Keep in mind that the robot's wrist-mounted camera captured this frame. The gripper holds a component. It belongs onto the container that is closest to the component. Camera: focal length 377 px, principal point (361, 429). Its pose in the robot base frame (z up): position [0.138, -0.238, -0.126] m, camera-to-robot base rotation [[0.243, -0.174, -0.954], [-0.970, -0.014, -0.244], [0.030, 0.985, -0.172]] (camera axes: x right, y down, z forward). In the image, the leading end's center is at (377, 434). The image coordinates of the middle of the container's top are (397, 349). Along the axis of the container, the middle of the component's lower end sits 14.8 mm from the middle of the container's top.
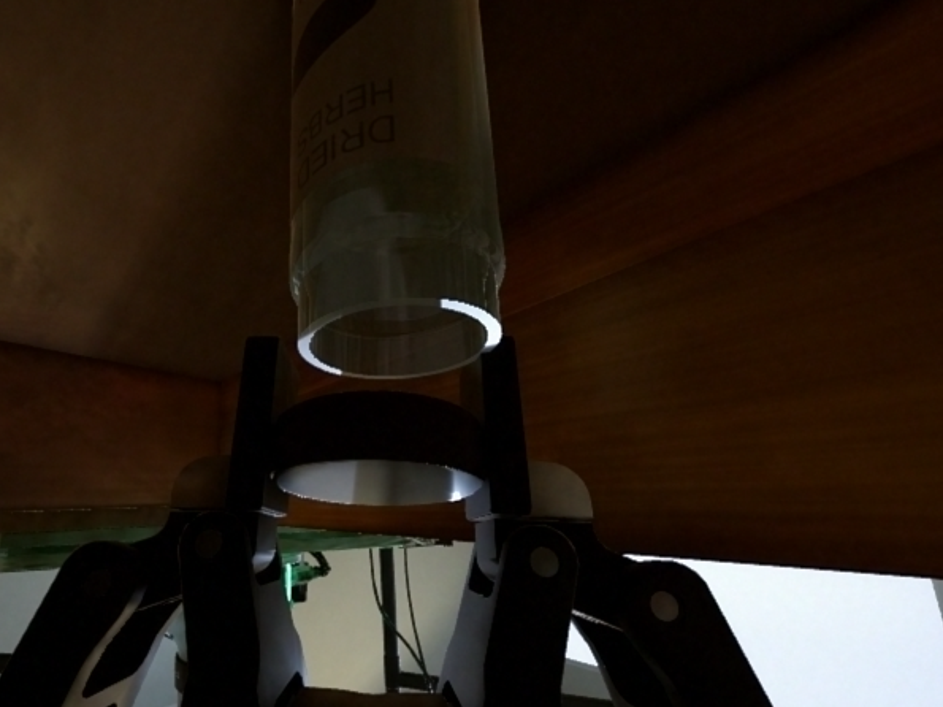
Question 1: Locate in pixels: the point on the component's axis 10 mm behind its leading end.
(376, 478)

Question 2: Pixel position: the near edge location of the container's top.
(399, 299)

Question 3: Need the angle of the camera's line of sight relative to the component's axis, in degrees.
70°

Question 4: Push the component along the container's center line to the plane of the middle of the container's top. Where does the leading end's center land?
(374, 370)

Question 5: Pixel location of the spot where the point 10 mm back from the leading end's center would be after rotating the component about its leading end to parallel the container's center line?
(378, 479)

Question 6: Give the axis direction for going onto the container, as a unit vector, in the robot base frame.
[0.00, 0.00, -1.00]

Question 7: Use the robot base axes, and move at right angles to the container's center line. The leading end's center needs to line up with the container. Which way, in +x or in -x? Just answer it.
+x

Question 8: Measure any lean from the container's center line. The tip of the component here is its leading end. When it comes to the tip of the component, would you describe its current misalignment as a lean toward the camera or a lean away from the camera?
Away

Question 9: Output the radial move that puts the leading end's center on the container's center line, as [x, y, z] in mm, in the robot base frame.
[13.0, -0.9, 0.0]

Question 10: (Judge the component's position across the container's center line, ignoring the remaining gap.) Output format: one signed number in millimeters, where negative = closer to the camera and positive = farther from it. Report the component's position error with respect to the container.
12.0

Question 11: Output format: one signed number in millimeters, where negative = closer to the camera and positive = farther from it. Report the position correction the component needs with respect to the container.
-12.0
